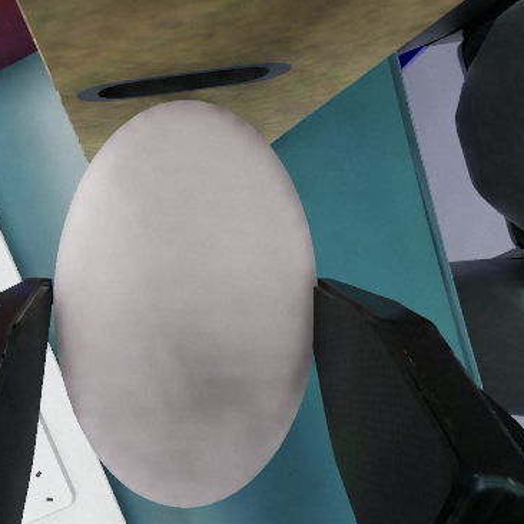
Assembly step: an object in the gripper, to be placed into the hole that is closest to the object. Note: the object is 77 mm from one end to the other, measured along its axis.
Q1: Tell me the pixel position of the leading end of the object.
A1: (187, 100)

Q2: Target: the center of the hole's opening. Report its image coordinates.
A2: (183, 83)

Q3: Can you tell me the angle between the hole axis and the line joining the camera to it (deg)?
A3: 74.5°

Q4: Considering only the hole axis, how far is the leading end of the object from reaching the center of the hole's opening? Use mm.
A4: 6.5 mm

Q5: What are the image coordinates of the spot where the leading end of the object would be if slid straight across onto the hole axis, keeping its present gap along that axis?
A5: (187, 113)

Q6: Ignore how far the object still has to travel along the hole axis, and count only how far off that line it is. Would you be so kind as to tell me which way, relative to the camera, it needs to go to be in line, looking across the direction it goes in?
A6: Away from the camera

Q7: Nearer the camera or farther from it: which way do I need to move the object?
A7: Farther from it.

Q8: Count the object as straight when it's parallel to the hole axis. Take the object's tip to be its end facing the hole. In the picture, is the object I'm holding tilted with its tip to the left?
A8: No

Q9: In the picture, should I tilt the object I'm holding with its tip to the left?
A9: Yes

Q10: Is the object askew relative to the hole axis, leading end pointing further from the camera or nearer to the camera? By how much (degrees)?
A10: Further, 5.8°
